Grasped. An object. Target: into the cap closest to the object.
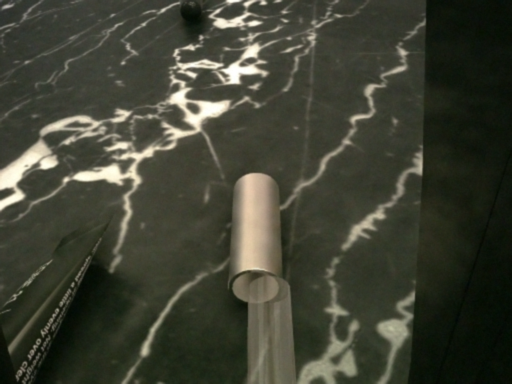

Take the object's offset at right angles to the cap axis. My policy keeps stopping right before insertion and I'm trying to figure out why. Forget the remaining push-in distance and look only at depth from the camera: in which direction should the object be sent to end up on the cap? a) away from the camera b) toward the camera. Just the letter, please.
a
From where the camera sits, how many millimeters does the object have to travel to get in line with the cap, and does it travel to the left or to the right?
3.4 mm, to the left
